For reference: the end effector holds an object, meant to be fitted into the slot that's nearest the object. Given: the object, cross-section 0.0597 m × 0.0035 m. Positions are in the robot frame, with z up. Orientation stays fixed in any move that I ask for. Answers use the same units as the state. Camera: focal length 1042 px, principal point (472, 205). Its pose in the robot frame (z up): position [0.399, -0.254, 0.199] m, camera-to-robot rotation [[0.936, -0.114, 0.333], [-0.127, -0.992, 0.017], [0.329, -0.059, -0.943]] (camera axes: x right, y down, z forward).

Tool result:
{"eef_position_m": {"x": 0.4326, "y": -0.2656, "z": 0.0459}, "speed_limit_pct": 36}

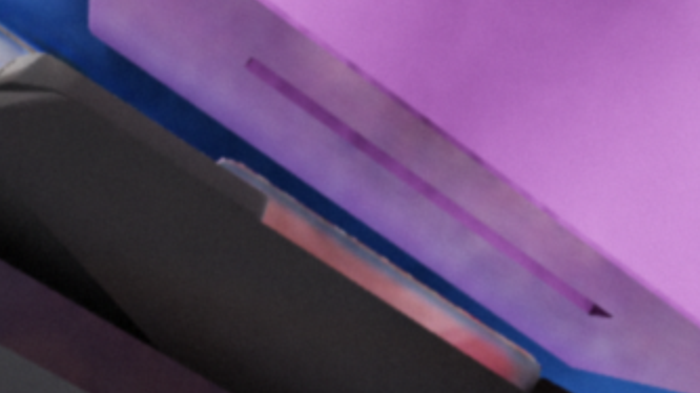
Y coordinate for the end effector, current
-0.2656
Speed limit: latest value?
36%
